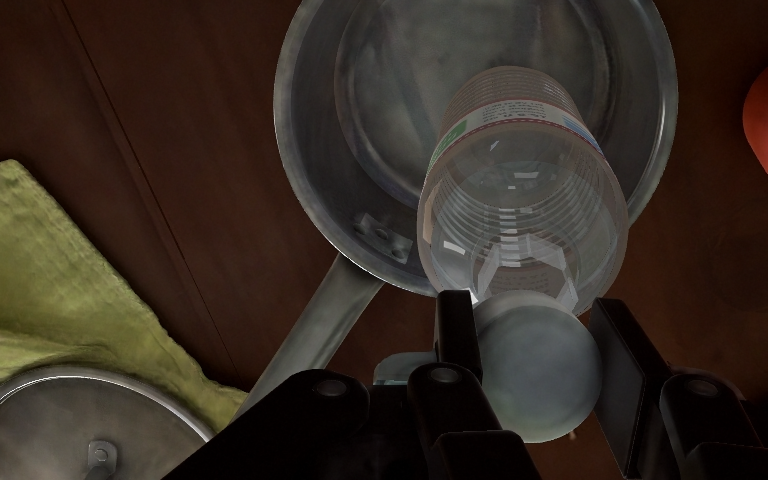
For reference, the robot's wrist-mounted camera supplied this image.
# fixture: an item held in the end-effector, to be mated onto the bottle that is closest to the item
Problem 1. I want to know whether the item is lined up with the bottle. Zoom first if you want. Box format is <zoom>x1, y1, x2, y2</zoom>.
<zoom>410, 170, 700, 460</zoom>
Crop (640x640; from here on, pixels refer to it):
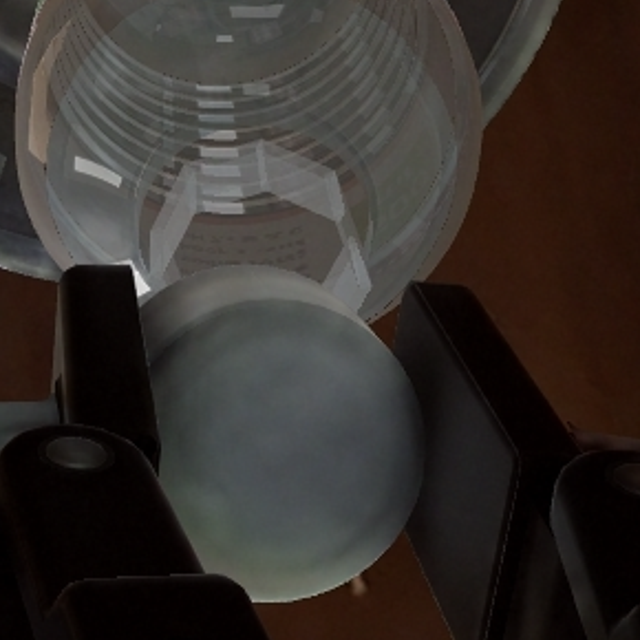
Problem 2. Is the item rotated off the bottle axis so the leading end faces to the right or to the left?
left
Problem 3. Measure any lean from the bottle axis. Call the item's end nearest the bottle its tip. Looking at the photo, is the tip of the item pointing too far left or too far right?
It's pointing too far left.
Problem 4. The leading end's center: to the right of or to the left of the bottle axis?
left
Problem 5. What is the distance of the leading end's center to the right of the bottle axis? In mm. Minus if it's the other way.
-3.1
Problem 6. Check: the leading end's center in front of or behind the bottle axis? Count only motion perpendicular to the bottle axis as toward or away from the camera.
behind
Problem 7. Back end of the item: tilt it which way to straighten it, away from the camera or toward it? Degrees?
Away from the camera, 13°
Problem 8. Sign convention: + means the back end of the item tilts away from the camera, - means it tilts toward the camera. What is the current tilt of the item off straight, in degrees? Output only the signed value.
-13
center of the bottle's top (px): (259, 281)
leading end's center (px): (242, 407)
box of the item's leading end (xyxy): [95, 263, 388, 548]
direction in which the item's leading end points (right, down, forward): [0.01, -0.12, 0.99]
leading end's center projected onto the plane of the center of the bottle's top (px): (235, 316)
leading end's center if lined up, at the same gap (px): (269, 369)
